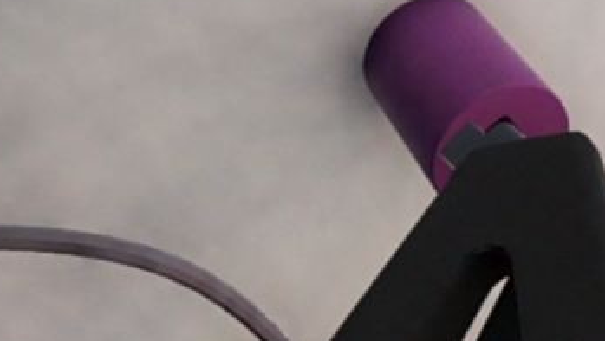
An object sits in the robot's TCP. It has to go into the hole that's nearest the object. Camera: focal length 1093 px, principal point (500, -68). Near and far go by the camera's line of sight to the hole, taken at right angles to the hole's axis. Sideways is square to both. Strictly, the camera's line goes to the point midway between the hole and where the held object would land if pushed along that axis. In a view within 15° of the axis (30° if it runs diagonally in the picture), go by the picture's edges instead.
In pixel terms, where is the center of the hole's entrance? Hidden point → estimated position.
(503, 151)
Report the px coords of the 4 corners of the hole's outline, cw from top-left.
(465, 147), (505, 113), (539, 155), (500, 188)
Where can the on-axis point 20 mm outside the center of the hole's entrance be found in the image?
(578, 247)
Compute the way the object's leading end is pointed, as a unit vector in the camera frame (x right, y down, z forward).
[-0.55, -0.29, 0.78]
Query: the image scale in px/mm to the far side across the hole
5.5
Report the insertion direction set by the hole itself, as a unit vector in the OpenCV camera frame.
[-0.44, -0.40, 0.81]
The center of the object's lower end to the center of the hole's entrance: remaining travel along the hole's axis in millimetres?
6.2 mm
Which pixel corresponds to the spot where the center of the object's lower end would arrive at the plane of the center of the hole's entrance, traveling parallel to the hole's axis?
(450, 127)
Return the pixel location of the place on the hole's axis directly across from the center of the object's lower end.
(524, 178)
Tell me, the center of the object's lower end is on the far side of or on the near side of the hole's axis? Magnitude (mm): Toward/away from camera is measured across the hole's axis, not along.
9.0 mm to the near side
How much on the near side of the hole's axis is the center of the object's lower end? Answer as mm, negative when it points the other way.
9.0
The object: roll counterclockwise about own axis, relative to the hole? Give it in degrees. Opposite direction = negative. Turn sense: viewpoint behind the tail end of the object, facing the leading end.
1
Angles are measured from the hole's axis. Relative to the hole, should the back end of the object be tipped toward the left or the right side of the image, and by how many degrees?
Toward the left side, 9 degrees
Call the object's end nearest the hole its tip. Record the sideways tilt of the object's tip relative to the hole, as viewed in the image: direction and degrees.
Left, 9°
